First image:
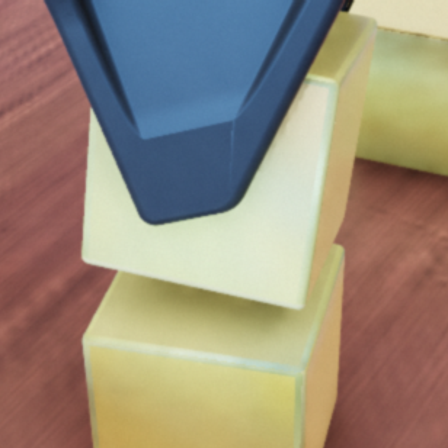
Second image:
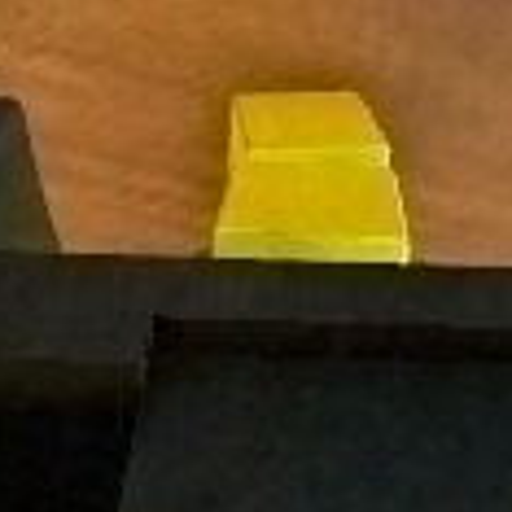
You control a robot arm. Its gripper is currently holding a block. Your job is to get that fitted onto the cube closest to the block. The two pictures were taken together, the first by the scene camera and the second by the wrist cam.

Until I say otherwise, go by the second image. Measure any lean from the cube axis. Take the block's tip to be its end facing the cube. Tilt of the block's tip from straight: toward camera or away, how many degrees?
Away, 8°
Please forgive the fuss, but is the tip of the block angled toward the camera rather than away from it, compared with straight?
No
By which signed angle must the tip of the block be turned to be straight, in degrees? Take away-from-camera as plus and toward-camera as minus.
-8°
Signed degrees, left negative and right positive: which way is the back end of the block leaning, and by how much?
-9°
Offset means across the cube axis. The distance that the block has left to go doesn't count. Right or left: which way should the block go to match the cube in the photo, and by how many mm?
Right, 3 mm
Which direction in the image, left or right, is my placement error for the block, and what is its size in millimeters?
Left, 3 mm
